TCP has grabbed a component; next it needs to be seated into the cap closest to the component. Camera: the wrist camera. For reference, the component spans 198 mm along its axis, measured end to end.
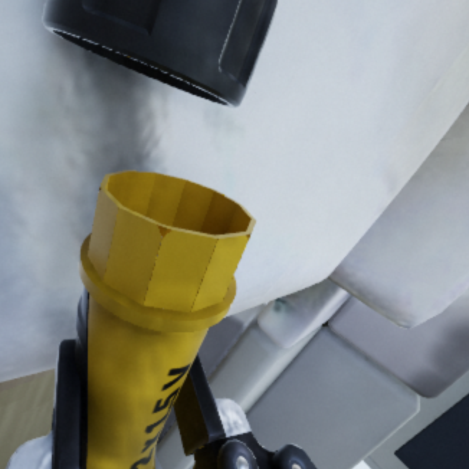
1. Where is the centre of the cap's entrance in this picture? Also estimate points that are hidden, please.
(146, 71)
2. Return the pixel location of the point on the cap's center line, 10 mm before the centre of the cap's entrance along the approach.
(134, 109)
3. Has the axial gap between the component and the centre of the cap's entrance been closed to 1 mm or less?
No
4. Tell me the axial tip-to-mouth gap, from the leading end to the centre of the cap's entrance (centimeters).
2.77
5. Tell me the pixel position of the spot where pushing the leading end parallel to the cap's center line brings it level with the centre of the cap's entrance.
(220, 101)
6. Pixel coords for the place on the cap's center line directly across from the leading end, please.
(115, 167)
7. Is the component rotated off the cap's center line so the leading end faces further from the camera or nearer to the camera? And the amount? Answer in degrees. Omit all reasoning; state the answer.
1 deg further
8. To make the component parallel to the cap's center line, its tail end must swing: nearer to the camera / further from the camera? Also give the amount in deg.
1 deg further
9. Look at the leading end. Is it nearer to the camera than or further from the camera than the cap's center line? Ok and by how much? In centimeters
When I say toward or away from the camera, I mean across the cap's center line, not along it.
Can't tell exactly from this view: somewhere between 0.60 cm nearer and 0.50 cm further. A closer look or another angle would help.
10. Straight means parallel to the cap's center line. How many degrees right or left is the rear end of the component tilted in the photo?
7° right.
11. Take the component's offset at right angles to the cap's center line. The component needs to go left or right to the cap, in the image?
Left
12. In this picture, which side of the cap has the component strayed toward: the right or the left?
It has strayed toward the right.
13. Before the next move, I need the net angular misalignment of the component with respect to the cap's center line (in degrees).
7
